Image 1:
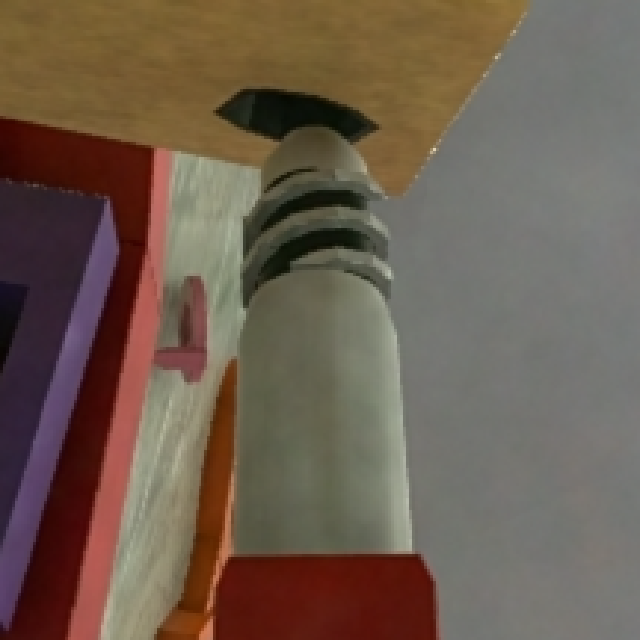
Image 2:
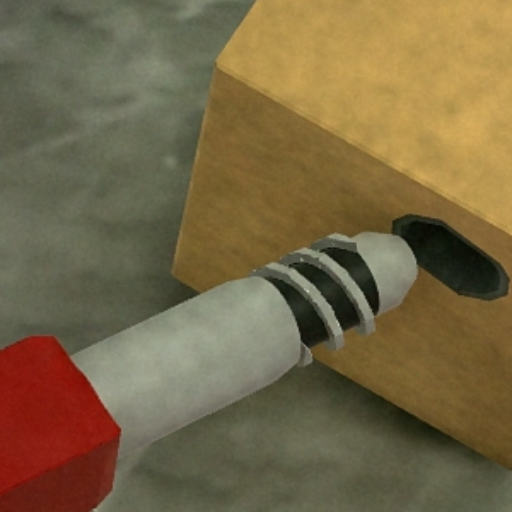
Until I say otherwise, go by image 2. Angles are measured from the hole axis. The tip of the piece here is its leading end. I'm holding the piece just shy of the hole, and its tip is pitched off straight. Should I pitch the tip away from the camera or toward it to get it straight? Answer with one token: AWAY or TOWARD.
TOWARD
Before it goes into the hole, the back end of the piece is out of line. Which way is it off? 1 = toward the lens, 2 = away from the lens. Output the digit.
1
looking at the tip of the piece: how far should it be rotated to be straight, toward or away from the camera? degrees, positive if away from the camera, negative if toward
-6°
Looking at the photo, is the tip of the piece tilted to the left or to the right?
To the right.
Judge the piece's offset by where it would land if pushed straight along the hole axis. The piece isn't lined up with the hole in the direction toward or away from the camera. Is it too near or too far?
Too near
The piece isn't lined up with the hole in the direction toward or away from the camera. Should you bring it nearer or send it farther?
Farther
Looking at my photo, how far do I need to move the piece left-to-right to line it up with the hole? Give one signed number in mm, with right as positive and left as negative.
+5.3 mm
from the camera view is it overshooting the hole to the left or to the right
to the left
